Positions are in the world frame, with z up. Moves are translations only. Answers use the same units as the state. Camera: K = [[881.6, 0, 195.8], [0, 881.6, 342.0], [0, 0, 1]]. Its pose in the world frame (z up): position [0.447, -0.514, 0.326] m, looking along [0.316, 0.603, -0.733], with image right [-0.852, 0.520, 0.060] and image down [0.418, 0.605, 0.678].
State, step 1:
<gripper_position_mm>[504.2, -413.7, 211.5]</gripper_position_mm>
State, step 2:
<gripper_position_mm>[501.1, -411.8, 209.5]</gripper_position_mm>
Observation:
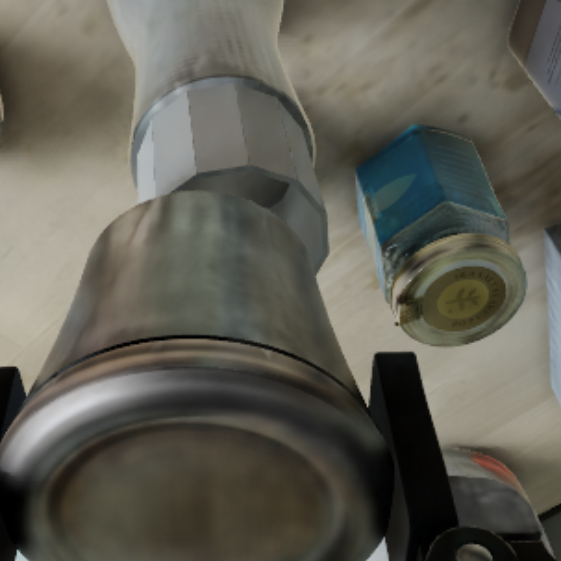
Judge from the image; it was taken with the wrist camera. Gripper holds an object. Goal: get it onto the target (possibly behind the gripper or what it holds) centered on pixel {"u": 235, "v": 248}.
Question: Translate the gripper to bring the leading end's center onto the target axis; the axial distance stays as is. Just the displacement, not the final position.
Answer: [-7.4, 5.2, 0.0]
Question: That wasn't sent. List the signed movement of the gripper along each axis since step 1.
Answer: [-3.1, 1.9, -2.0]
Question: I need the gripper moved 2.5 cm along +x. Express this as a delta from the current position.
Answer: [25.0, 0.0, 0.0]
